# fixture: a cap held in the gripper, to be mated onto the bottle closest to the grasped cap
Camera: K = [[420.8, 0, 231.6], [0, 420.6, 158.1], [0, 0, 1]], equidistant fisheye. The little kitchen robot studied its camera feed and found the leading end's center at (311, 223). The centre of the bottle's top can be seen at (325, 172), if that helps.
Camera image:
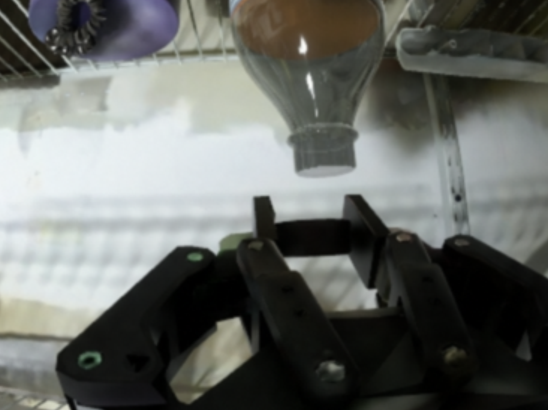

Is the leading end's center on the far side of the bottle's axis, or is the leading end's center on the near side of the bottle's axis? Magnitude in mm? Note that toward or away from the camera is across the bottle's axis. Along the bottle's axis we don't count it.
Unclear from this view: somewhere between 13.0 mm to the near side and 0.0 mm. I'd look again from closer, or from another side.
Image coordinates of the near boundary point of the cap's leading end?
(310, 219)
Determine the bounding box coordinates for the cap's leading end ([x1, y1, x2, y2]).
[272, 218, 350, 227]
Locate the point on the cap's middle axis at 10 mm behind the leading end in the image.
(312, 249)
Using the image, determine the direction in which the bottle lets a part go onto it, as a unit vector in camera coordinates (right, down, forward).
[-0.02, -0.97, 0.25]
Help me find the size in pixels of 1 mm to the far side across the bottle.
0.5
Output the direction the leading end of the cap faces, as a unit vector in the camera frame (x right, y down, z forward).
[-0.01, -0.97, 0.25]
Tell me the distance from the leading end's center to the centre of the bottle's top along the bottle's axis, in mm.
19.8 mm
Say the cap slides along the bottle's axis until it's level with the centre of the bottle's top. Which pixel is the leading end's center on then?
(308, 172)
